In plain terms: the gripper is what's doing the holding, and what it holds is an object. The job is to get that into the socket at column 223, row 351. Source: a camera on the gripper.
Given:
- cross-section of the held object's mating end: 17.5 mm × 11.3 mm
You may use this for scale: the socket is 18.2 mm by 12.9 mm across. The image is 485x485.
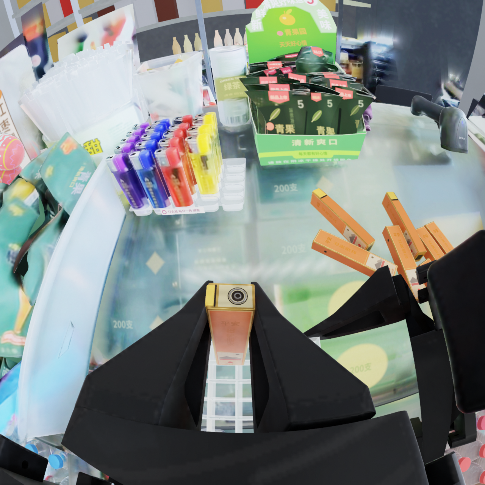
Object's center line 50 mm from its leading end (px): [230, 328]
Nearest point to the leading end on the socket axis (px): [220, 347]
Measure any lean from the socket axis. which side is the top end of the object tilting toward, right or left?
right
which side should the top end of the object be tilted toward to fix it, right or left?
left
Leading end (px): [230, 357]
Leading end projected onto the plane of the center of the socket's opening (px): [232, 360]
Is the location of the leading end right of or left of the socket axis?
Right
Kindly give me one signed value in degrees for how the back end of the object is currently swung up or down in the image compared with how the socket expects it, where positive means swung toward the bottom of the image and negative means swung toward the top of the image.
-6°
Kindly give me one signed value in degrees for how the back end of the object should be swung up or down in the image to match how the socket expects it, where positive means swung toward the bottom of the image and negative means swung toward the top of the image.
+6°
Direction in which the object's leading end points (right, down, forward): [-0.04, 0.67, 0.74]
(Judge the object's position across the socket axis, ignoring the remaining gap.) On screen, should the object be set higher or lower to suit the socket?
higher
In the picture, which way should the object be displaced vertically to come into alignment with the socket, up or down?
Up
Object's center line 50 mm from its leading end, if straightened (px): [216, 338]
